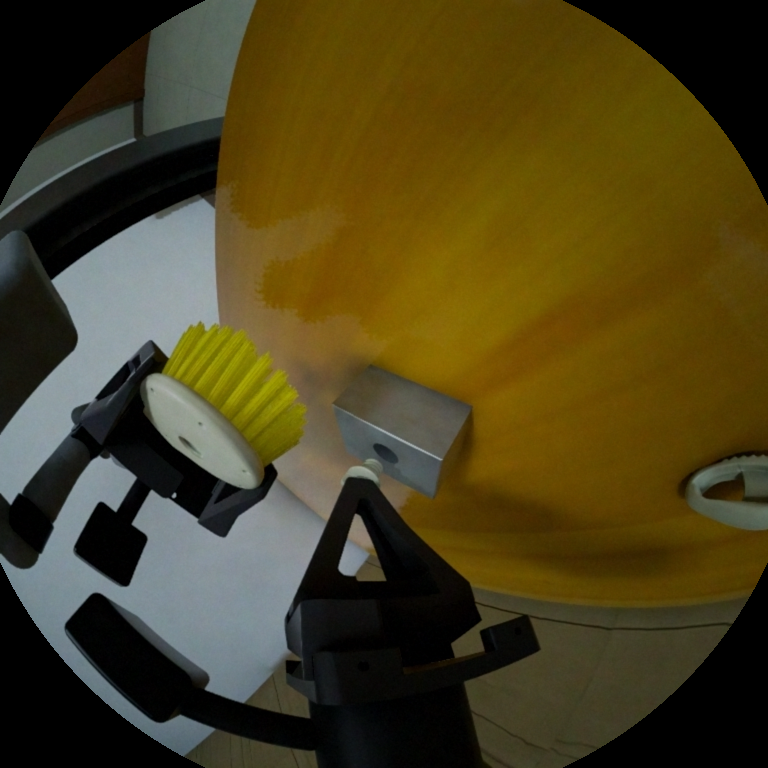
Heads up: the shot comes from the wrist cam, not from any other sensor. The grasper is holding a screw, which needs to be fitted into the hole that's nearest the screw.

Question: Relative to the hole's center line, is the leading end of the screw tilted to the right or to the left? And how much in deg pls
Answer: Left, 1.5°

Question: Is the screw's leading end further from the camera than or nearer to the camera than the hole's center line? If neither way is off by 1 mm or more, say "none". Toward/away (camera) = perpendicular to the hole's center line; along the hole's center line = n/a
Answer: Further

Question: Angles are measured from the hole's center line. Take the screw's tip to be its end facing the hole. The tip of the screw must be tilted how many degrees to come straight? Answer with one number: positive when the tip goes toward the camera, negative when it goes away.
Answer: +25.6°
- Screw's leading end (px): x=374, y=465
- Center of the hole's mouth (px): x=385, y=453
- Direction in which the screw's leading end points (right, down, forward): [0.38, -0.35, 0.86]
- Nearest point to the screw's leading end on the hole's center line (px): x=379, y=462
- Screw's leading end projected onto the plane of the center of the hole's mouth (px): x=380, y=457
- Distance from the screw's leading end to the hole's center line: 8.7 mm
